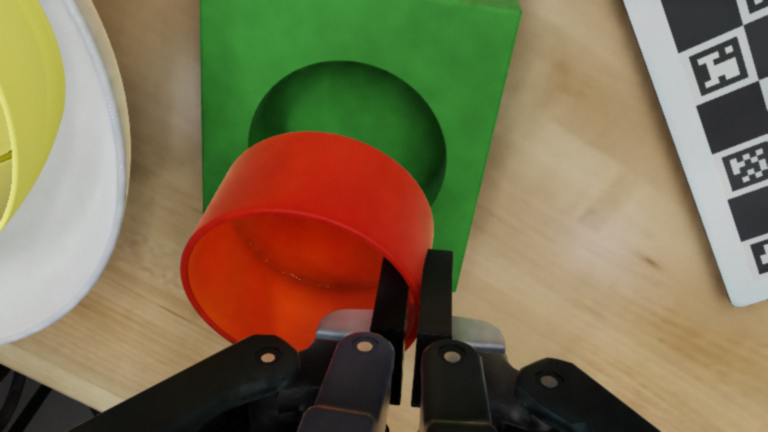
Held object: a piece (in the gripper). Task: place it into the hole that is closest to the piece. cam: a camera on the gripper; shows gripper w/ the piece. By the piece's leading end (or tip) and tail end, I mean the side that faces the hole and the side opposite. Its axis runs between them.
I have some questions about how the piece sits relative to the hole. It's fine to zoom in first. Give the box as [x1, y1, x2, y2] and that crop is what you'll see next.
[200, 0, 560, 360]
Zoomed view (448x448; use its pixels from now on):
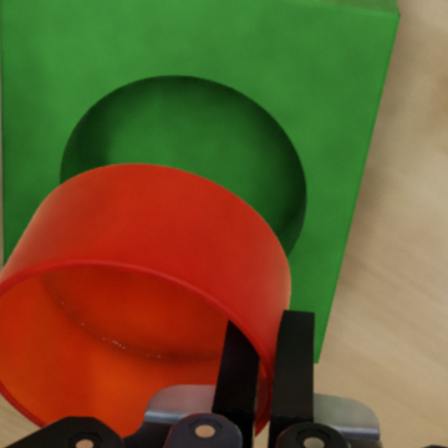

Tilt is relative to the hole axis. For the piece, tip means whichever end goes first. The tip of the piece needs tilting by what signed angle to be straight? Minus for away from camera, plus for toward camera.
-12.7°

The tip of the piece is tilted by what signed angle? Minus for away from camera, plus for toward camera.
+12.7°

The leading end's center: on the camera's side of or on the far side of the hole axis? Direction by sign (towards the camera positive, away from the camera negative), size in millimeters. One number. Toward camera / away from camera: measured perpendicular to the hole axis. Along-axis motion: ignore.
-2.8

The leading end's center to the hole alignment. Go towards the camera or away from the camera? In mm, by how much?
2.8 mm towards
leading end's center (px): [160, 266]
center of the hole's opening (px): [181, 197]
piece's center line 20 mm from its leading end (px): [139, 328]
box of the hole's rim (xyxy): [59, 76, 306, 302]
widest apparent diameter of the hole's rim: 250 px
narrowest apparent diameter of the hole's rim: 222 px
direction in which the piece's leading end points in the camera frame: [0.16, -0.67, 0.72]
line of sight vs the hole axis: 26.9°
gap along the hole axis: 31.4 mm
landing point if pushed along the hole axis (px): [181, 207]
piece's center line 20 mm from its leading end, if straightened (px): [143, 313]
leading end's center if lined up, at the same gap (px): [160, 255]
